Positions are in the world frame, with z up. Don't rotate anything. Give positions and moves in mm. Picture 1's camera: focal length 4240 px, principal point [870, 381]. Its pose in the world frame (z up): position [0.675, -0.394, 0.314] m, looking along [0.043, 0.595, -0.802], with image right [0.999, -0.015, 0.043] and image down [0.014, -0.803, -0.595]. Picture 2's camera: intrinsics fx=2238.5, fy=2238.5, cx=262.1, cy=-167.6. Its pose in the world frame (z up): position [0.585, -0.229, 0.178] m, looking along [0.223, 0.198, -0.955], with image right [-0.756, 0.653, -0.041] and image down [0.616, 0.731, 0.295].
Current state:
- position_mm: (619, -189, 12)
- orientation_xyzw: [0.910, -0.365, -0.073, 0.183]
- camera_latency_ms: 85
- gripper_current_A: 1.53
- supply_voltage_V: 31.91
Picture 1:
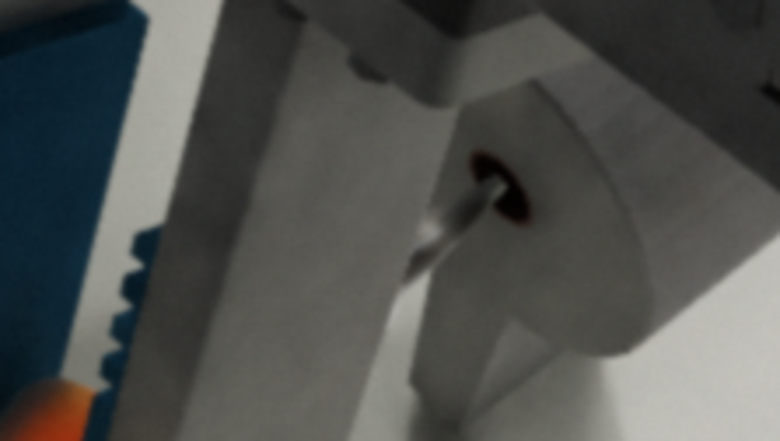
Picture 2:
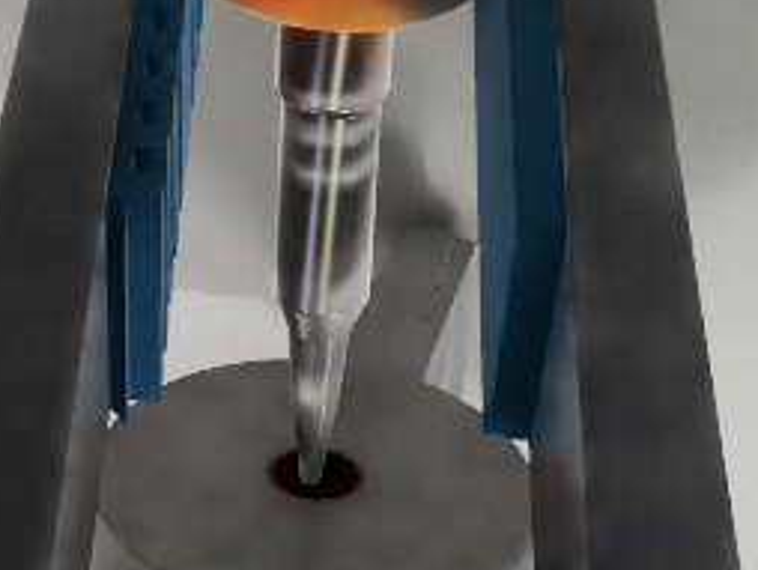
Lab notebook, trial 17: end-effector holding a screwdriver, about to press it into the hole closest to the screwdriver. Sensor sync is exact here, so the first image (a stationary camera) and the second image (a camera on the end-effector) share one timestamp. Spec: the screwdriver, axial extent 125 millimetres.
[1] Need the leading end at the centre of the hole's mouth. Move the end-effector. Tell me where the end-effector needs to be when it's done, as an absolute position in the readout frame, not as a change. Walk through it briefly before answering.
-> Now at (619, -189, 12)
Move by (0, 1, -2)
x: 619 + 0 = 619
y: -189 + 1 = -188
z: 12 - 2 = 10
Answer: (619, -188, 10)
